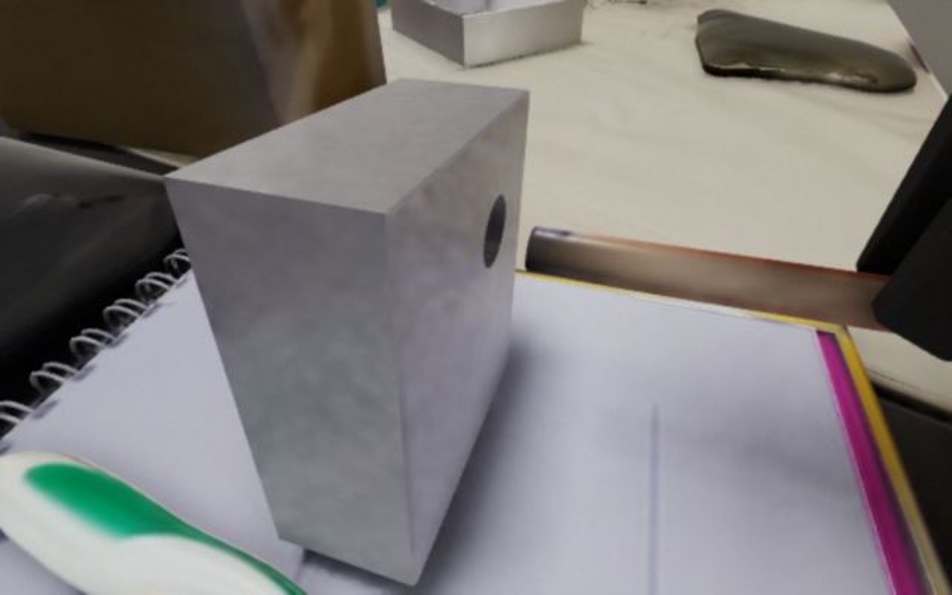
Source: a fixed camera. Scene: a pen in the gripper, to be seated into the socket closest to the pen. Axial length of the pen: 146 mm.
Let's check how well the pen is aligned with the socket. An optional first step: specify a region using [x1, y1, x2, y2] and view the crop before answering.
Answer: [450, 130, 760, 440]
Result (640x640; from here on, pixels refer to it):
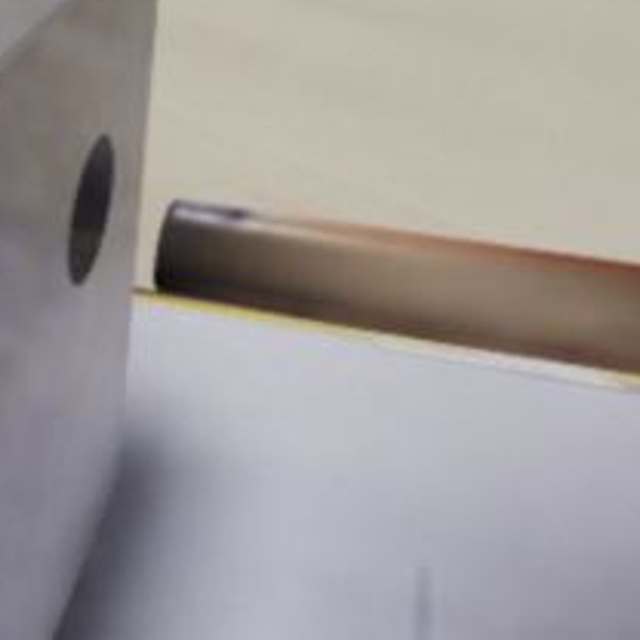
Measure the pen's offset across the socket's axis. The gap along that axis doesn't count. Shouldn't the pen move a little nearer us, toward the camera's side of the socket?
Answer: Yes
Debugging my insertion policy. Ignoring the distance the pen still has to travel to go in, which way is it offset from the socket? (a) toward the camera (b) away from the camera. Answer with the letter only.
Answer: b
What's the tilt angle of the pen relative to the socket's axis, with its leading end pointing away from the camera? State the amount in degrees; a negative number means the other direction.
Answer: 2
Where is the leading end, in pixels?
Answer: (166, 245)
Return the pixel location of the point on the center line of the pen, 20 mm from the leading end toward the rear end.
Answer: (387, 280)
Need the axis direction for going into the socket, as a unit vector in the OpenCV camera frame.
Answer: [-0.95, -0.19, 0.24]
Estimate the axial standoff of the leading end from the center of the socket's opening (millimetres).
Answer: 6.8 mm
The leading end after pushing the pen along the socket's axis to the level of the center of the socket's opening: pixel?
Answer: (96, 233)
